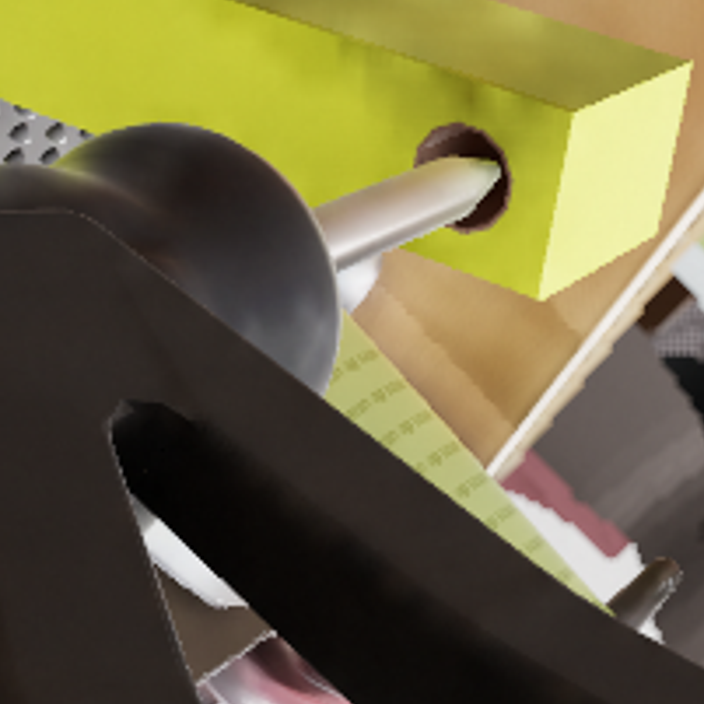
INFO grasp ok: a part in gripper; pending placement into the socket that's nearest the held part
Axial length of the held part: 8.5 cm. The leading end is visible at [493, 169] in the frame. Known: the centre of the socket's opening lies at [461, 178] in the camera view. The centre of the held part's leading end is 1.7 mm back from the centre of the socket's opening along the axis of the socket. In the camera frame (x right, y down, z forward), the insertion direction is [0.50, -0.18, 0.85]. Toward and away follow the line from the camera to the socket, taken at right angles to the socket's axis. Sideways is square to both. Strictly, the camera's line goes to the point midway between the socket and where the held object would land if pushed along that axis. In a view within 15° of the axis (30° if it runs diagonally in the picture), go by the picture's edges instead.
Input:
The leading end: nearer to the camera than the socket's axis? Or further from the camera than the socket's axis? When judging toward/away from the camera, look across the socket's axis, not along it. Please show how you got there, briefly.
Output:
Leading end at [493, 169], socket at [461, 178]
Gap along the axis ≈ 1.7 mm
Pushed straight in, it lands at [503, 165]
Its miss has a component of 43.4 px nearer to the camera
Scale that way ≈ 10.67 px/mm
Offset = 43.4 / 10.67 = 4.1 mm
=> Nearer
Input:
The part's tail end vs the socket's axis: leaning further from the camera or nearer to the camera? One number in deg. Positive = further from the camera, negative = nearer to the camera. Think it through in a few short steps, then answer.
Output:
Leading end at [493, 169]
30 mm back along its center line: [288, 255]
If it were straight, that would be at [286, 263]
The difference has a component of 4.4 px nearer to the camera
At about 11.9 px/mm, that's 4.4 / 11.9 = 0.4 mm
Its tail end leans asin(0.4 / 30) = 1° that way, so its leading end points further from the camera
=> -1
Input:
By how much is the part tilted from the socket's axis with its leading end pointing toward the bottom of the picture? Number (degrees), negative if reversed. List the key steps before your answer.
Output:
Leading end at [493, 169]
30 mm back along its center line: [288, 255]
If it were straight, that would be at [286, 263]
The difference has a component of 6.3 px toward the top of the picture
At about 14.79 px/mm, that's 6.3 / 14.79 = 0.4 mm
Its tail end leans asin(0.4 / 30) = 1° that way, so its leading end points toward the bottom of the picture
=> 1
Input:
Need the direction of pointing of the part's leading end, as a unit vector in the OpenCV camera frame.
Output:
[0.49, -0.16, 0.86]
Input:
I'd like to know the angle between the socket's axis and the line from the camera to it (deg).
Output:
32
